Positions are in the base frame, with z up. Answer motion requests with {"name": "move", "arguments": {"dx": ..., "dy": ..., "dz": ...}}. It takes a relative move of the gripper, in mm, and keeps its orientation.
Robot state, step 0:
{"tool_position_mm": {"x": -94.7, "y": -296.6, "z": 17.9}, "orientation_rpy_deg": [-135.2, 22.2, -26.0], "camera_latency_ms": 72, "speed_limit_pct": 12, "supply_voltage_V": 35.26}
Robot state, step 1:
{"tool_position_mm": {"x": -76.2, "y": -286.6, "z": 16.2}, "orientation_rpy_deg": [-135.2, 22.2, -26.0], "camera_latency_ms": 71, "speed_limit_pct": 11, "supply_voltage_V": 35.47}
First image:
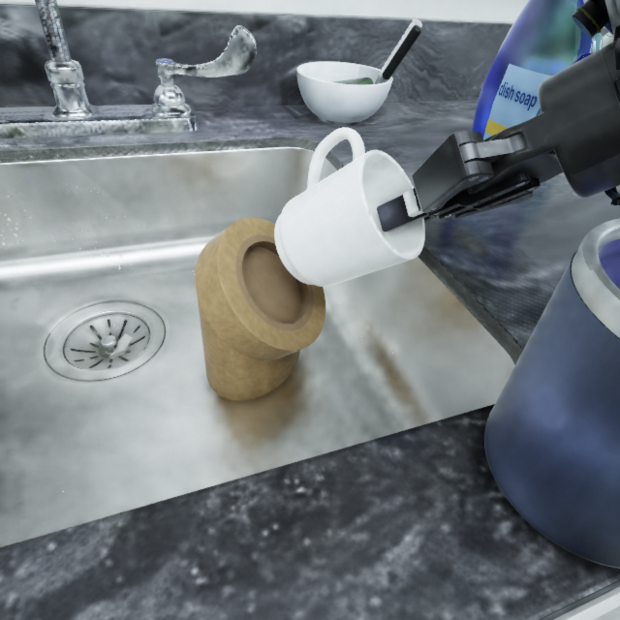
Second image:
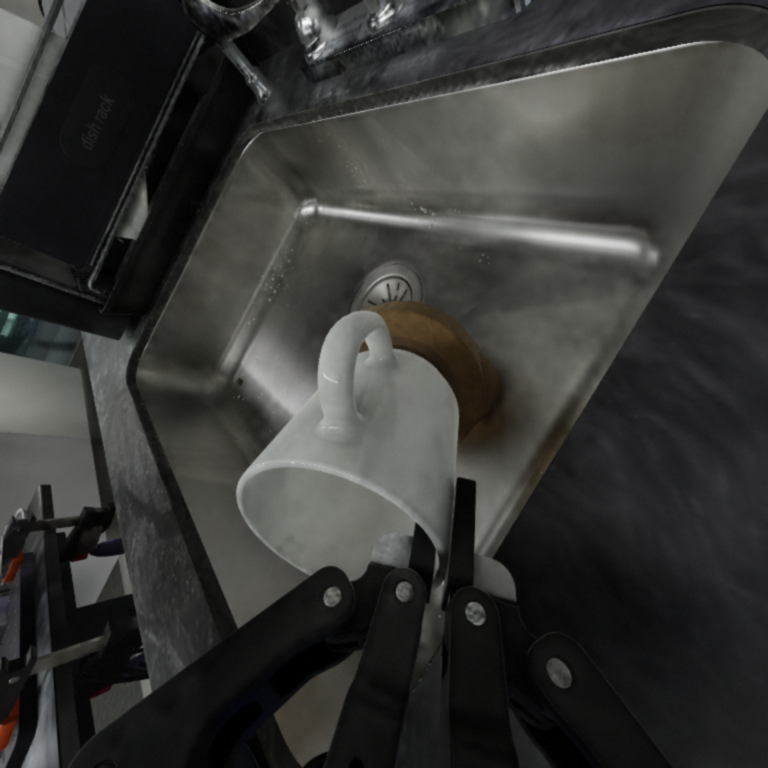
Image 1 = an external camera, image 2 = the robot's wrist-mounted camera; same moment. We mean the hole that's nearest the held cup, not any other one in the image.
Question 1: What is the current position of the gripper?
{"x": -76.2, "y": -286.6, "z": 16.2}
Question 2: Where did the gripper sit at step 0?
{"x": -94.7, "y": -296.6, "z": 17.9}
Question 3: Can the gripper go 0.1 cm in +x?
{"name": "move", "arguments": {"dx": 1.0, "dy": 0.0, "dz": 0.0}}
